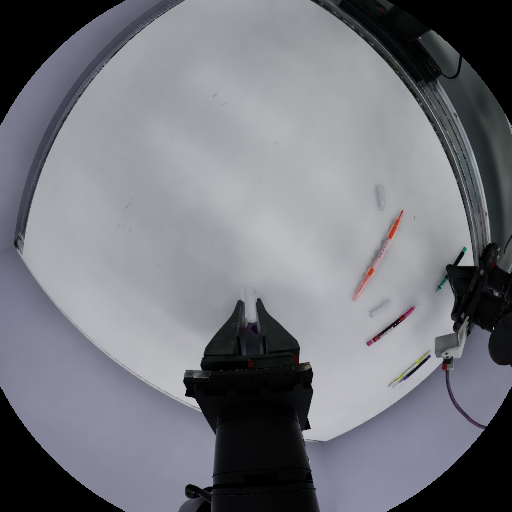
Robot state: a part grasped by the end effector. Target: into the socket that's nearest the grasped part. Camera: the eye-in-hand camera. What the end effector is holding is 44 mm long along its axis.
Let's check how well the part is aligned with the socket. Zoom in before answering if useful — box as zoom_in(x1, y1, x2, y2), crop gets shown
zoom_in(210, 260, 310, 360)
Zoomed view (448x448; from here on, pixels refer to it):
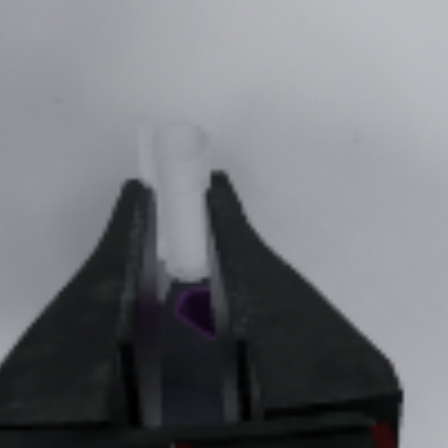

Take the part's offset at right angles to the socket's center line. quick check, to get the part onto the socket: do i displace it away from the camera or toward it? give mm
toward the camera, 2.1 mm

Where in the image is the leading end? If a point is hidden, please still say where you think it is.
(183, 260)

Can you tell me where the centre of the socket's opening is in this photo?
(217, 311)

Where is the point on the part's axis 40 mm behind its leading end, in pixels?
(171, 138)

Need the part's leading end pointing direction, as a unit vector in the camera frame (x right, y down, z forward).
[0.04, 0.83, 0.56]

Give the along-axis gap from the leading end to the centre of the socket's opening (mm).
18.6 mm

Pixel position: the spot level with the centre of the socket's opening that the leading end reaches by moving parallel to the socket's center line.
(187, 306)
